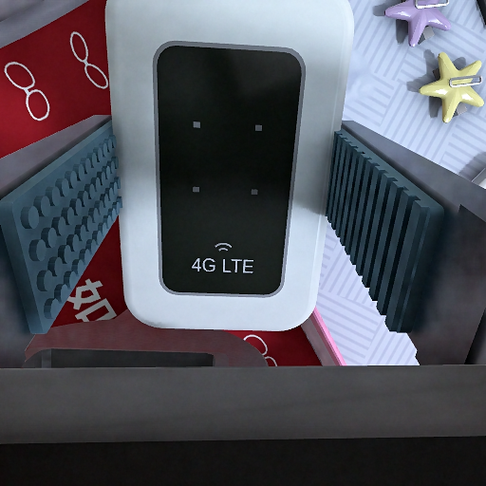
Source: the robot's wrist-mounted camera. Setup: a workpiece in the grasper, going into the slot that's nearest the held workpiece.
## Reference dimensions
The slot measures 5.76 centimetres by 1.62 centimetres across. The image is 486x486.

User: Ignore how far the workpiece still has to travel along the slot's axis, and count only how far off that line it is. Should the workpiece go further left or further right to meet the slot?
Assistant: left

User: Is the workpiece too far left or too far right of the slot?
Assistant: right

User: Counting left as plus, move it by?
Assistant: 29.7 mm

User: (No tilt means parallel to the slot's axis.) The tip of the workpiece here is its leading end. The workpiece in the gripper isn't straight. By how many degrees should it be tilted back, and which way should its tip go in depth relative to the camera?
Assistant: 16°, tip toward the camera

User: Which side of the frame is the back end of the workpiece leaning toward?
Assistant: Left

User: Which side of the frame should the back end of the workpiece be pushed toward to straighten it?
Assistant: Right

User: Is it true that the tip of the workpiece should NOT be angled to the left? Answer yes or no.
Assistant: no
